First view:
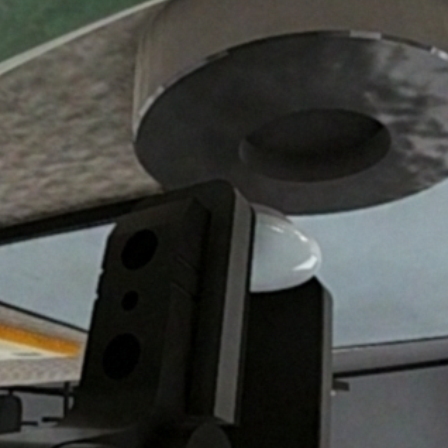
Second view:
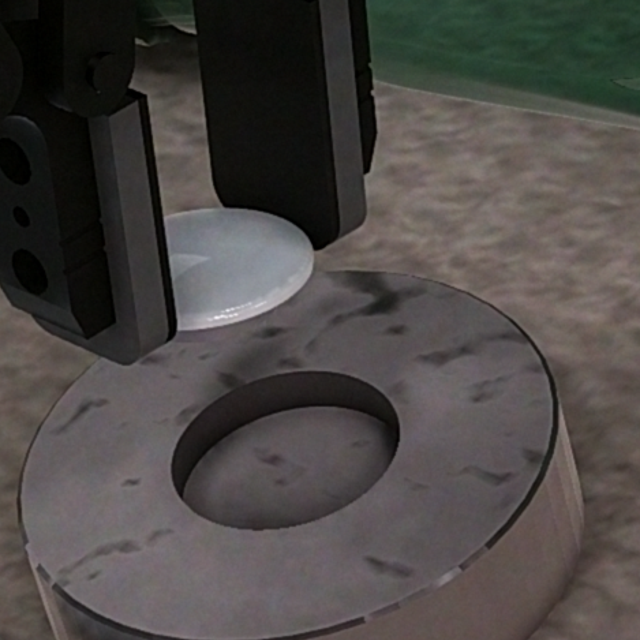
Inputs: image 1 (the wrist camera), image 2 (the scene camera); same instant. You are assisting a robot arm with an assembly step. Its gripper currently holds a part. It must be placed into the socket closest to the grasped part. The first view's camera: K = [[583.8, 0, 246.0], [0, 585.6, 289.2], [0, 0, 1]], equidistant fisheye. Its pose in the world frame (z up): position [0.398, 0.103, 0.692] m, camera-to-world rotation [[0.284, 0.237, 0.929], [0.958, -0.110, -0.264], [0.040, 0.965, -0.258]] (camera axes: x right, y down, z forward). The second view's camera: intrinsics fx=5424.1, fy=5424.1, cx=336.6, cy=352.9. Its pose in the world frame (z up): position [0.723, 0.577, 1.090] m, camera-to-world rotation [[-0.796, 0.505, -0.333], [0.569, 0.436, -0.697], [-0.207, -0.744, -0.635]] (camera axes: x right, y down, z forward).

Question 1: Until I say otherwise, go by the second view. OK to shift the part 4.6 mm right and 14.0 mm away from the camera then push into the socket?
No. That move goes the wrong way. Swing the part's back end 7 deg left and 10 deg towards the camera, pivoting on its leading end. Move the part 4.6 mm right and 14.0 mm towards the camera. Then push it straight in.
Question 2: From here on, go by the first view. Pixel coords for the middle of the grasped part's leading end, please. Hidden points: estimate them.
(245, 228)
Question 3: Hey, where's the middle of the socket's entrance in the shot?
(315, 149)
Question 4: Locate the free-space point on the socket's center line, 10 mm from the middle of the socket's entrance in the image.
(320, 195)
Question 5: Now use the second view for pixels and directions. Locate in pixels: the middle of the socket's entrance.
(285, 449)
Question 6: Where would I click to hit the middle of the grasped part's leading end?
(206, 305)
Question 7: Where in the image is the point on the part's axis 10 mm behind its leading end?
(195, 238)
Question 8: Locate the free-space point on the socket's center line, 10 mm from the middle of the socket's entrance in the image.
(268, 392)
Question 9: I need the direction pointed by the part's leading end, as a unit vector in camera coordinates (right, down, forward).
[0.12, 0.86, 0.49]
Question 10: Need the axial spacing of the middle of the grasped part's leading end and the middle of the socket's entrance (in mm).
15.3 mm
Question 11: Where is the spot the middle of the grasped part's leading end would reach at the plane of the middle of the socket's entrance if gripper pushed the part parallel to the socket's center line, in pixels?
(231, 393)
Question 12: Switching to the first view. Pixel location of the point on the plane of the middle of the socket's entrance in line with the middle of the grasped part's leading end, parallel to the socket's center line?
(242, 157)
